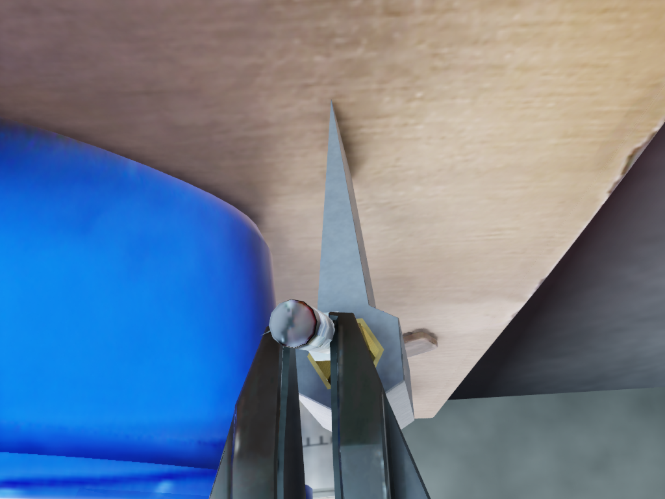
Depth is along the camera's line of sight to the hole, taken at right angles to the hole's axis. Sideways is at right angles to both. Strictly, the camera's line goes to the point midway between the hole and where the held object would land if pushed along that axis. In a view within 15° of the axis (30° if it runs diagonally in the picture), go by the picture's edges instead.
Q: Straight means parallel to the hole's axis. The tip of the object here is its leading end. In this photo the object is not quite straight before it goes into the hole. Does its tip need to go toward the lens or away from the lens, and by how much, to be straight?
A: Toward the lens, 15.2°
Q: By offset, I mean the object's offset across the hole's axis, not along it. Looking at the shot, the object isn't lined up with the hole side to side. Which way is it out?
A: Left
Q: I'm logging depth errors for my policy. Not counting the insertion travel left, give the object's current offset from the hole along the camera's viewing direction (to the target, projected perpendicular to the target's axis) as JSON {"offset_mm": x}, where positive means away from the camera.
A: {"offset_mm": 2}
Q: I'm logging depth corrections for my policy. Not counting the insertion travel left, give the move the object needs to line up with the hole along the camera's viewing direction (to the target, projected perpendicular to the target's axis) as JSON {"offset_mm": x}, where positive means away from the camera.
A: {"offset_mm": -2}
